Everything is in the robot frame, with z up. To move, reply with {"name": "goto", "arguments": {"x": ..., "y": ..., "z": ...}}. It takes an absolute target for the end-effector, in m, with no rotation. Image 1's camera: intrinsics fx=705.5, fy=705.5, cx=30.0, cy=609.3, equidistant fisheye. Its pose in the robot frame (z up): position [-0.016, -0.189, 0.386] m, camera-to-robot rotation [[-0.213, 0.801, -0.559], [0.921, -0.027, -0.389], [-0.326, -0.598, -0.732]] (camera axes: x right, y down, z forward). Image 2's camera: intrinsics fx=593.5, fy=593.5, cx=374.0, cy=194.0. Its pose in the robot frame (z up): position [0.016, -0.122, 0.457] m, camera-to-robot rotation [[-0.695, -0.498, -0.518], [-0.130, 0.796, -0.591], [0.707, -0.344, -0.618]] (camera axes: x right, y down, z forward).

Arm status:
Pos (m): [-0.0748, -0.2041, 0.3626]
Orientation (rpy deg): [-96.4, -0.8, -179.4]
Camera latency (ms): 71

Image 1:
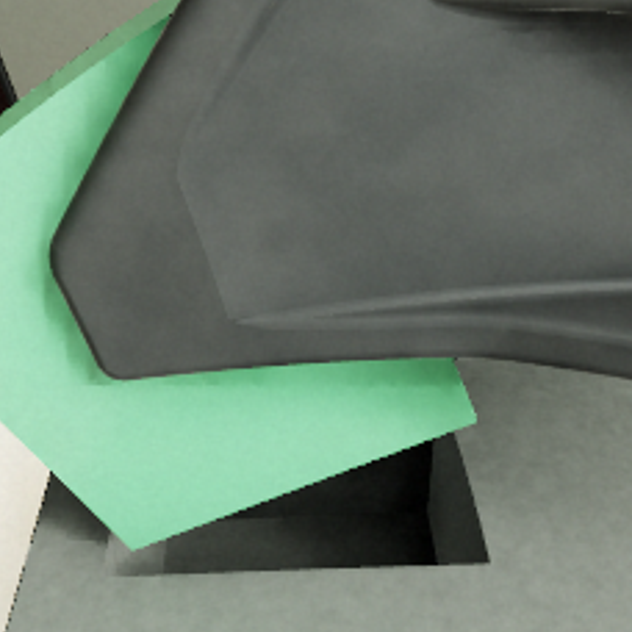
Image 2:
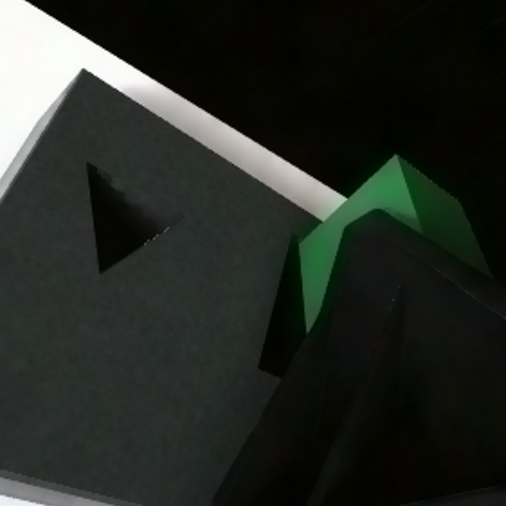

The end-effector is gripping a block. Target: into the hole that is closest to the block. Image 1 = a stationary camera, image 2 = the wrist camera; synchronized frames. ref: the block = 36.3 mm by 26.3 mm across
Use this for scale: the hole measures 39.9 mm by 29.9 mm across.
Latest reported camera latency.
71 ms
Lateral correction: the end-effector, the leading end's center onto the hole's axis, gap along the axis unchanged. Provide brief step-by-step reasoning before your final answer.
Now at [-0.0748, -0.2041, 0.3626]
Move by [0.0003, -0.0002, 0.0000]
x: -0.0748 + 0.0003 = -0.0745
y: -0.2041 - 0.0002 = -0.2043
z: 0.3626 + 0.0000 = 0.3626
Answer: {"name": "goto", "arguments": {"x": -0.0745, "y": -0.2043, "z": 0.3626}}
